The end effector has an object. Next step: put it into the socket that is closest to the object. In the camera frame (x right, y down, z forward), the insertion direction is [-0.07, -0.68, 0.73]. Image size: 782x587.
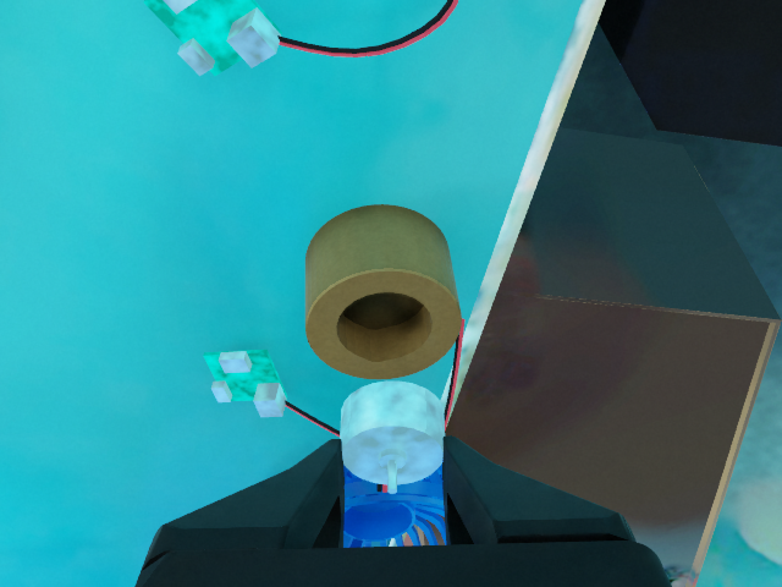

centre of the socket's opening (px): (384, 328)
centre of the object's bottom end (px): (392, 413)
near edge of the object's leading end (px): (389, 380)
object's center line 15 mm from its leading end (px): (392, 467)
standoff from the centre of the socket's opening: 27.6 mm
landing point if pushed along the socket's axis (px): (384, 329)
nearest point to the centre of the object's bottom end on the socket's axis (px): (392, 413)
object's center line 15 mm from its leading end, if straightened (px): (397, 467)
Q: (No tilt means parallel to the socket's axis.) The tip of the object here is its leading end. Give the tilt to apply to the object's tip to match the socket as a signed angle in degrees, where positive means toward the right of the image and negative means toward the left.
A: -4°
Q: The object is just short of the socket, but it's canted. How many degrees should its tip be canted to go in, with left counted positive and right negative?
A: +4°
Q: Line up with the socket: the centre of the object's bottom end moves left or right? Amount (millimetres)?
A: 0.1 mm left
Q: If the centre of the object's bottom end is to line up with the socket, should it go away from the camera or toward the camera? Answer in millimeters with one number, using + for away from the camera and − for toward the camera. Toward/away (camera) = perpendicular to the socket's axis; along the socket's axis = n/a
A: -0.3
